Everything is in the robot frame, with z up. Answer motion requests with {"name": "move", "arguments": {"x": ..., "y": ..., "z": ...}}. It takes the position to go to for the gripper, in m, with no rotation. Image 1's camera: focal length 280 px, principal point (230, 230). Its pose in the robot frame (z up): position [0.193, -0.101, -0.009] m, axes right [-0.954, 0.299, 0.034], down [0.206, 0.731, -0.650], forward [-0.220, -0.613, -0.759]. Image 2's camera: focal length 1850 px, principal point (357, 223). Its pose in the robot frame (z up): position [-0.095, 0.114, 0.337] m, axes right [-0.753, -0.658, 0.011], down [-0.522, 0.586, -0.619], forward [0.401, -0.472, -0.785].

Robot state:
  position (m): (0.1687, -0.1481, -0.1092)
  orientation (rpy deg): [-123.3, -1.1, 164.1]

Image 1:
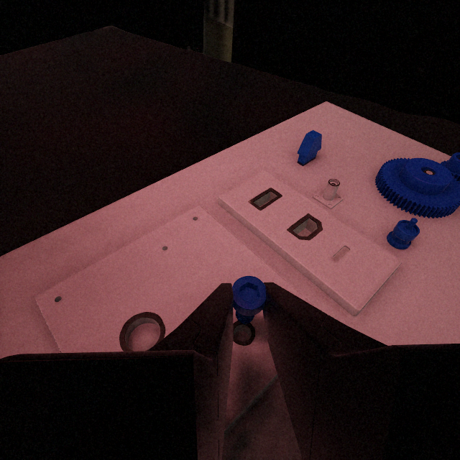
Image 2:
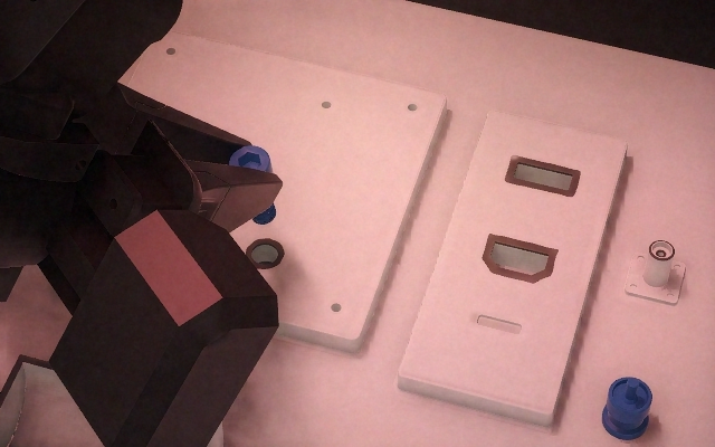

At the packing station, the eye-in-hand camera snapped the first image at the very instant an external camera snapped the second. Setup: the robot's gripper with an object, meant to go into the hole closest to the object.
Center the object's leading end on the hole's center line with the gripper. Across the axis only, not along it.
{"name": "move", "arguments": {"x": 0.1684, "y": -0.1474, "z": -0.1092}}
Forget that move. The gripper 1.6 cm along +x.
{"name": "move", "arguments": {"x": 0.1847, "y": -0.1481, "z": -0.1092}}
